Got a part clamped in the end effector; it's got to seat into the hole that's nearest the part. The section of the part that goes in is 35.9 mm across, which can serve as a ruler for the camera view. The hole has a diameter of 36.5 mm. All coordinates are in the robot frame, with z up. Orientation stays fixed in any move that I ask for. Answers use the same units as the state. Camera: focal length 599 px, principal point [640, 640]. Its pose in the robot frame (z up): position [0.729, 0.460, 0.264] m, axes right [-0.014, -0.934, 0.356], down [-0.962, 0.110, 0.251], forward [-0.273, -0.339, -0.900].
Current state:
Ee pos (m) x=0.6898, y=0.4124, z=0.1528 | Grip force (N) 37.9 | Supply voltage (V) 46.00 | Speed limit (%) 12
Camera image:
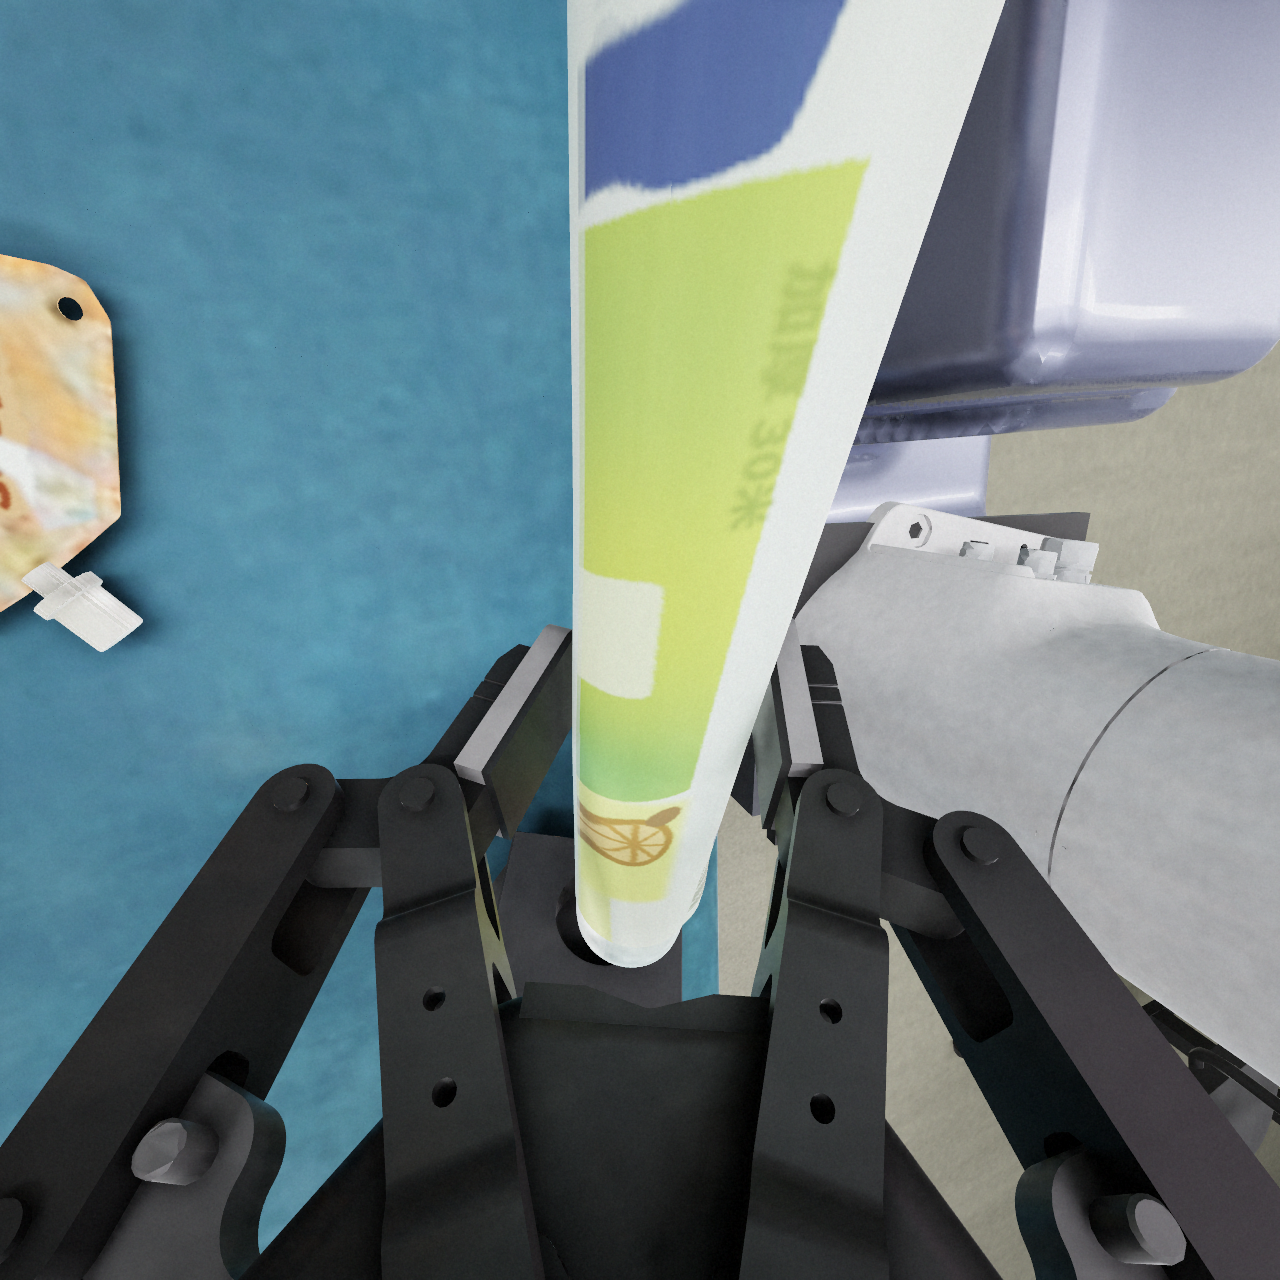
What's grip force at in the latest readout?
37.9 N
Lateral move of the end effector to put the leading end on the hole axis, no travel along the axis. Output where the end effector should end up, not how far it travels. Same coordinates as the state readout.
x=0.6953, y=0.4146, z=0.1429
